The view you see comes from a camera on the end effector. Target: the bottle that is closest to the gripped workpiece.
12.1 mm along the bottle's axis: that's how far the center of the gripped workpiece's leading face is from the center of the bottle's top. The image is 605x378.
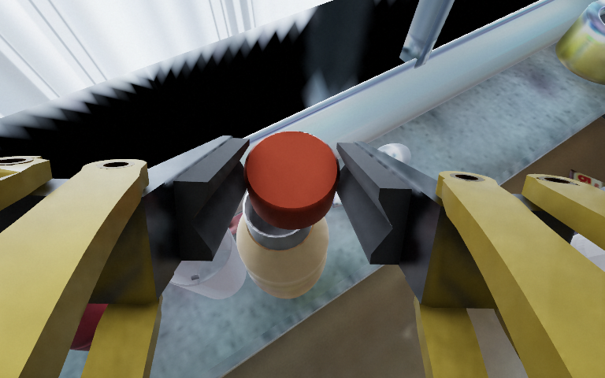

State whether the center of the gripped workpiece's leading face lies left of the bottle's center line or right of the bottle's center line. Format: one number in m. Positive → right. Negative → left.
0.0074
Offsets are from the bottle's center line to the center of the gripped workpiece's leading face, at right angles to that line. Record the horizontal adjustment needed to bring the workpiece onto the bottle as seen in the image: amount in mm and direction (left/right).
7.4 mm left
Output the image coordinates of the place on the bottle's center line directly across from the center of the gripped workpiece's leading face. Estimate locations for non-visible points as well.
x=276, y=194
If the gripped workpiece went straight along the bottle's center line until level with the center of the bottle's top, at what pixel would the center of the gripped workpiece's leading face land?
x=292, y=200
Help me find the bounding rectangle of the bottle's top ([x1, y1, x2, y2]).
[242, 174, 313, 239]
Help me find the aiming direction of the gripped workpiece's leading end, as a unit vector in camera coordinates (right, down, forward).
[-0.03, 0.46, 0.88]
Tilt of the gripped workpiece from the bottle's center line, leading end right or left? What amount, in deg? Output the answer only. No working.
left, 1 degree
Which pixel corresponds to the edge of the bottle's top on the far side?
x=275, y=174
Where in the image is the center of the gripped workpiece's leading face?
x=292, y=189
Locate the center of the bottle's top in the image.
x=278, y=205
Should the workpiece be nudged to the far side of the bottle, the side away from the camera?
No
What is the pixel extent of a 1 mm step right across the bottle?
2.0
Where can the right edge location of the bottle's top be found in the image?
x=313, y=201
